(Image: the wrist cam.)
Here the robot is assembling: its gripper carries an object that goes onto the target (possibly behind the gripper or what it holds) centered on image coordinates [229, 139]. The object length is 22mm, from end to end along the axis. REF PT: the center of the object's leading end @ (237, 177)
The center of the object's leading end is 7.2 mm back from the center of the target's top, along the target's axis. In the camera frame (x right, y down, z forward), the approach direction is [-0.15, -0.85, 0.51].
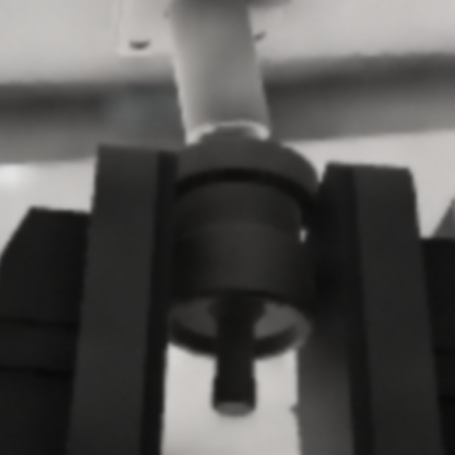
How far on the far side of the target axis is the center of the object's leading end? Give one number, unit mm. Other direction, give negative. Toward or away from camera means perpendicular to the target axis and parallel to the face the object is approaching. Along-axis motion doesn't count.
-7
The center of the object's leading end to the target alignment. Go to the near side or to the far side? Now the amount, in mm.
7 mm to the far side
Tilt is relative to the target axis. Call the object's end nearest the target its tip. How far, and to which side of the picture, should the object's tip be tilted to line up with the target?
10° to the left
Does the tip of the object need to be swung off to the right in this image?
No.
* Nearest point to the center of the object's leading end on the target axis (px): (241, 207)
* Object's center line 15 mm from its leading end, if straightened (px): (266, 335)
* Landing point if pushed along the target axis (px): (225, 107)
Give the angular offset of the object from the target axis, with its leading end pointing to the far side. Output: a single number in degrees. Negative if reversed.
7
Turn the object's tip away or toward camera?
toward
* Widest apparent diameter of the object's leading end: 163 px
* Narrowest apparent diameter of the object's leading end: 85 px
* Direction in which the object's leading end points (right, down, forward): [0.03, -0.79, 0.61]
